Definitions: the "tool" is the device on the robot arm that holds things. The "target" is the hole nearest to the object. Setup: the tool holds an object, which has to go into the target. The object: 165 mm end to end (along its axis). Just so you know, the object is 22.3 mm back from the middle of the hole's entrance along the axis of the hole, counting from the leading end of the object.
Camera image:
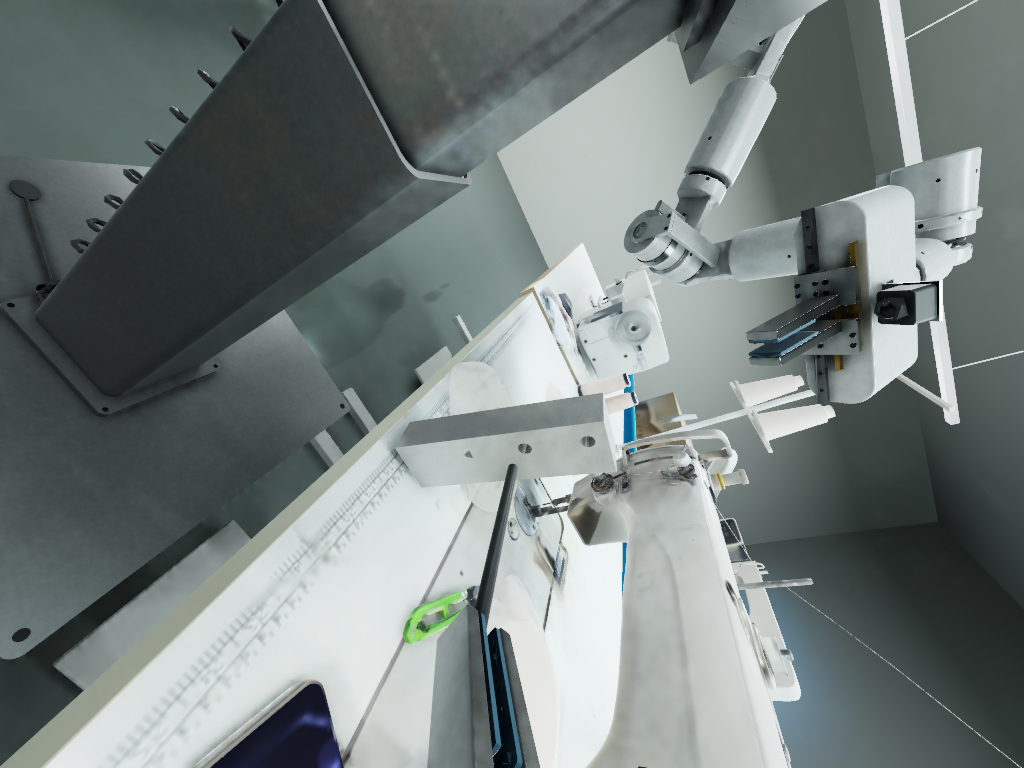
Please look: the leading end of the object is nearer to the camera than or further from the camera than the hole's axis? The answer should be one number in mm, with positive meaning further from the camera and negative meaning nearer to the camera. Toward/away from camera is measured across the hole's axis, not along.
-1.6

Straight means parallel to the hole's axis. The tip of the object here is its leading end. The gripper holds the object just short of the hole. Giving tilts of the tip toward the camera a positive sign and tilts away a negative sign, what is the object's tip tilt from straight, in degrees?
-13.5°

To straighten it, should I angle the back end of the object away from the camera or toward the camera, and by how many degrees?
Away from the camera, 13.5 degrees
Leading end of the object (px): [512, 467]
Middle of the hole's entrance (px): [524, 448]
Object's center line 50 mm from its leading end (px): [502, 517]
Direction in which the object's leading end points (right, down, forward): [0.13, -0.38, 0.92]
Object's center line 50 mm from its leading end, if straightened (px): [498, 530]
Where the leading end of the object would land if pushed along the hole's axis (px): [518, 445]
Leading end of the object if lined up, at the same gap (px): [520, 470]
